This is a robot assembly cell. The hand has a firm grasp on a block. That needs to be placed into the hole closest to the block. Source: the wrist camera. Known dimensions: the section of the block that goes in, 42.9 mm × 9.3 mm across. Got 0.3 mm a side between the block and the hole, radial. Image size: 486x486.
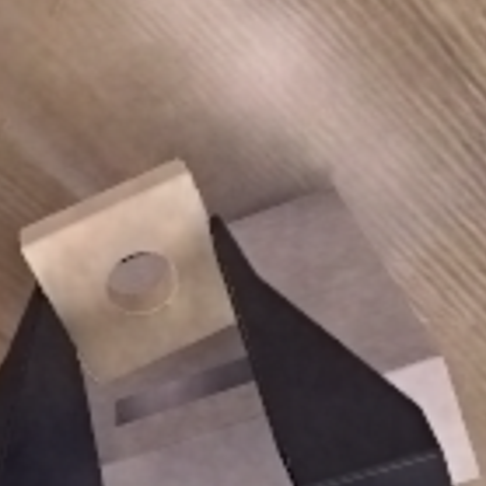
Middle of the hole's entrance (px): [190, 388]
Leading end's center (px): [170, 341]
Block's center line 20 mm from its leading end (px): [142, 283]
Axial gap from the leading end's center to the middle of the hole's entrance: 14.2 mm
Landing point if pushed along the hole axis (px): [190, 382]

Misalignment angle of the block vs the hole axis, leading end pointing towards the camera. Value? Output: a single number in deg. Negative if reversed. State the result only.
-4

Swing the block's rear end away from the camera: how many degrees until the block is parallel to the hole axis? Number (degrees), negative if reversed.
+4

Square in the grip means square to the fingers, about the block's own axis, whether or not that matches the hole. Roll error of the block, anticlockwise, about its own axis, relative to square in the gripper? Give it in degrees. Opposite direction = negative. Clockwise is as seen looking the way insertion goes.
+11

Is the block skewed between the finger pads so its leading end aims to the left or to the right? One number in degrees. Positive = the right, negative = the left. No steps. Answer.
-1

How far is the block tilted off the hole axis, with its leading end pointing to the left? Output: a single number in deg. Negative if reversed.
0

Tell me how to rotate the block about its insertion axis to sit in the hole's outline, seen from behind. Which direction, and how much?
Clockwise, 10 degrees

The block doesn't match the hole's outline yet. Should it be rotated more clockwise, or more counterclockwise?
It should be rotated more clockwise.
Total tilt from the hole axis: 4°
